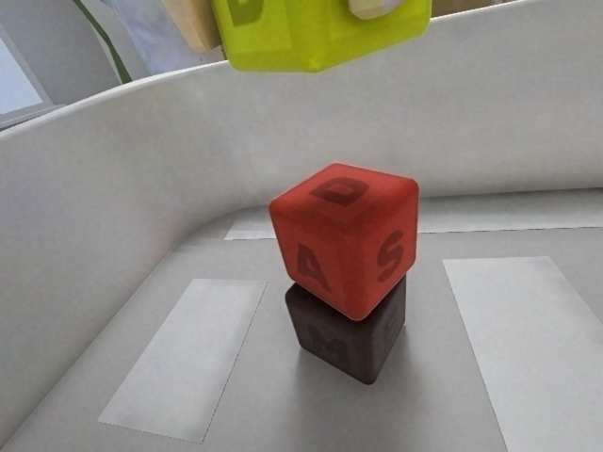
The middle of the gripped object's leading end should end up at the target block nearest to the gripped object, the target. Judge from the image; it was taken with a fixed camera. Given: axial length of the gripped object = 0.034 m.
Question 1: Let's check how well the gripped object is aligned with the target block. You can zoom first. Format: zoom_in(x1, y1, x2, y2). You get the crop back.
zoom_in(210, 0, 570, 360)
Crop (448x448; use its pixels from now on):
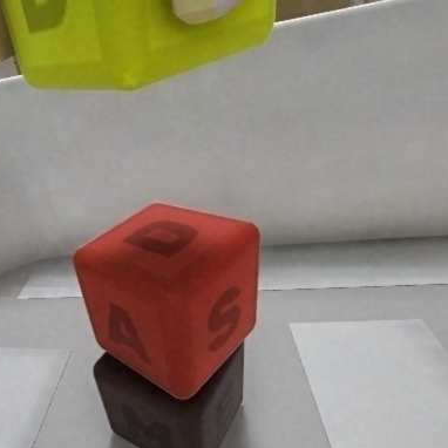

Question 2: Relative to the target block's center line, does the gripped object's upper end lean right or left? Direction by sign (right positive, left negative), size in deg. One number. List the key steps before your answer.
Leading end at (141, 70)
10 mm back along its center line: (133, 3)
If it were straight, that would be at (133, 4)
The difference has a component of 0.3 px right
At about 5.98 px/mm, that's 0.3 / 5.98 = 0.1 mm
Its upper end leans asin(0.1 / 10) = 1° that way, so its leading end points left
So: 1

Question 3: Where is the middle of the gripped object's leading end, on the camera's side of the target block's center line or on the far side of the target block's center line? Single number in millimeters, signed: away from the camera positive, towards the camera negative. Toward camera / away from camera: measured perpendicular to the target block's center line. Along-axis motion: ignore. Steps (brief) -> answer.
Leading end at (141, 70), target block at (161, 235)
Gap along the axis ≈ 34.5 mm
Pushed straight on, it lands at (162, 233)
Its miss has a component of 2.0 px away from the camera
Scale that way ≈ 2.0 px/mm
Offset = 2.0 / 2.0 = 1.0 mm
So: 1.0

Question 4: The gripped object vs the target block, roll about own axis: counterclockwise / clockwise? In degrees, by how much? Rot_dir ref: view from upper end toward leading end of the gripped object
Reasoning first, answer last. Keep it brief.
Across its leading end, its midline runs from (68, 94) to (201, 50)
Matched to the target block, that would run from (74, 94) to (194, 51)
So it's rolled about 6° clockwise
So: clockwise, 6°
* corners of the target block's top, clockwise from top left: (69, 250), (155, 198), (260, 220), (171, 293)
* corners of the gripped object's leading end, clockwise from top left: (26, 93), (148, 55), (275, 44), (129, 96)
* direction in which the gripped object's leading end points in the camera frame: [0.18, 0.79, 0.59]
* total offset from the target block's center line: 1.0 mm
